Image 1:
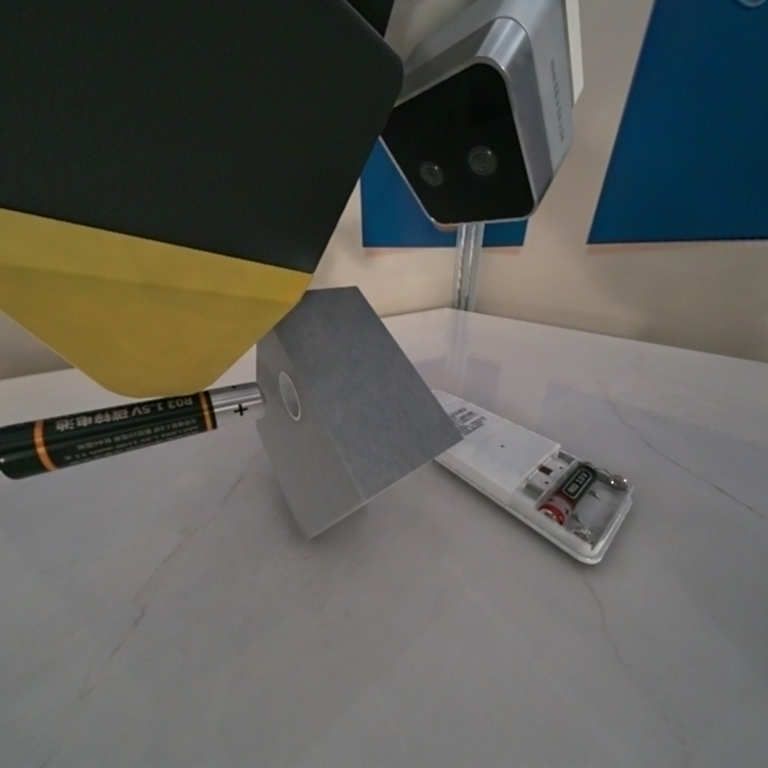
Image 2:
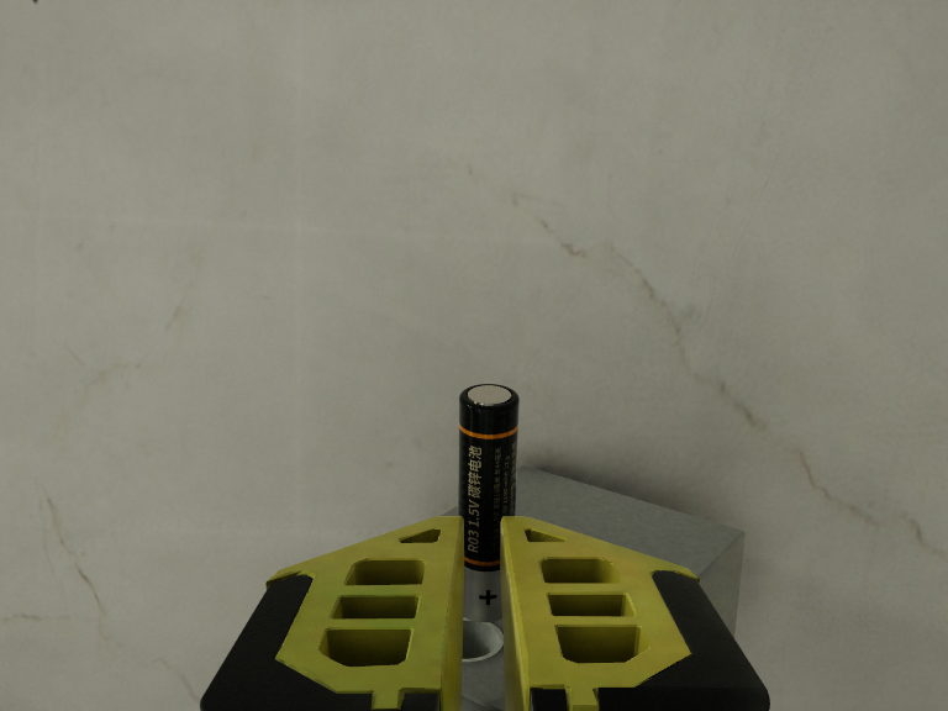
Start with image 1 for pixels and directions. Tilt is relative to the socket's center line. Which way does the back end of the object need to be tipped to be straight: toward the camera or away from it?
The back end needs to be tipped away from the camera.
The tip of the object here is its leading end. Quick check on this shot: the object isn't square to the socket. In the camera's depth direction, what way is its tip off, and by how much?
Away from the camera, 2°
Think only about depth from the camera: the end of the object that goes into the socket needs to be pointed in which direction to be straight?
Toward the camera
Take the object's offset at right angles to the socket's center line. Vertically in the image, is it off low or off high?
High
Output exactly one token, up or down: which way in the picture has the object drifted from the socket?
up
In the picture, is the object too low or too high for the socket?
It's too high in the picture.
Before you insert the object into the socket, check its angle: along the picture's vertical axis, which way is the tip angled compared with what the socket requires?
Down
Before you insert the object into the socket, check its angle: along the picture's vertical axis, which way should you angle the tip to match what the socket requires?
Up
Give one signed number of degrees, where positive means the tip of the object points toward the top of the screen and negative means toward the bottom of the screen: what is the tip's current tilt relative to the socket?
-5
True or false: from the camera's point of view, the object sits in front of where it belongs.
False
